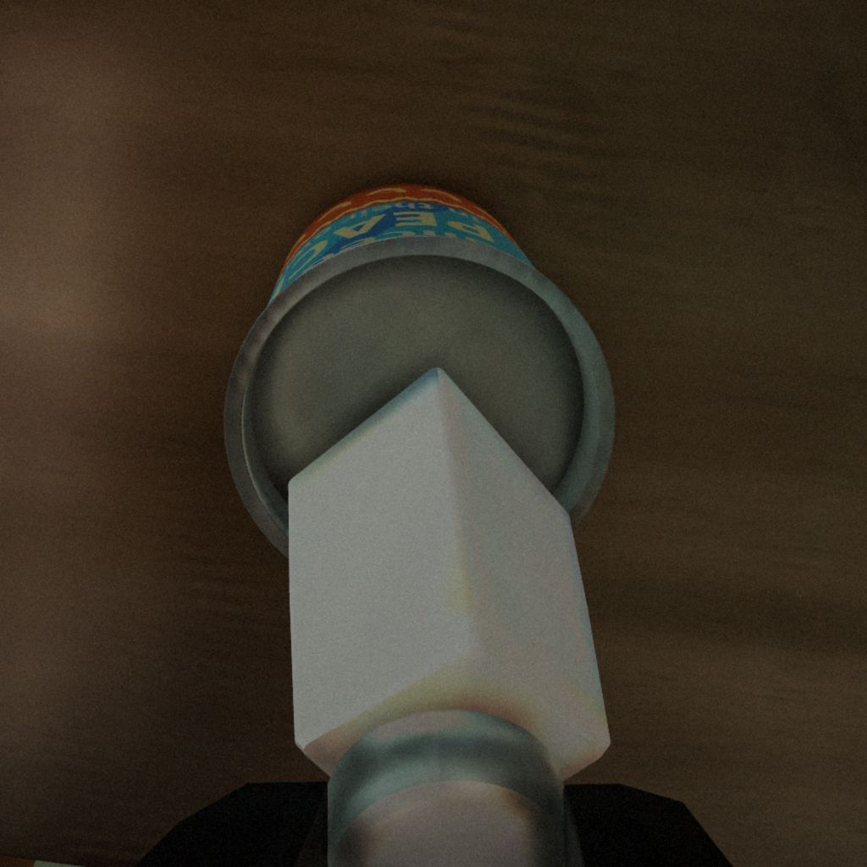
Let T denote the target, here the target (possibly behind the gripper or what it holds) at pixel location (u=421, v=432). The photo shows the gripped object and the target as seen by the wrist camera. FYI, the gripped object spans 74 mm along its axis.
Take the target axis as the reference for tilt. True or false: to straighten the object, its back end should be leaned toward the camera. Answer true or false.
true
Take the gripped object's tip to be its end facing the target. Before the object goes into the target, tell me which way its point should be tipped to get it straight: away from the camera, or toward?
Away
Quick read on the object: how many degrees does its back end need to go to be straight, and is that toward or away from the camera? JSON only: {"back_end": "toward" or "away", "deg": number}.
{"back_end": "toward", "deg": 8}
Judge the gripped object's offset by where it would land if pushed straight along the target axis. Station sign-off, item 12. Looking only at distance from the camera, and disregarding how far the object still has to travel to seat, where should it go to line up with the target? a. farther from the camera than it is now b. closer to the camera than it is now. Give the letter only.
b
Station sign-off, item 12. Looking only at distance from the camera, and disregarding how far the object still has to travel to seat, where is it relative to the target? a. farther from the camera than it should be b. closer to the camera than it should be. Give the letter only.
a
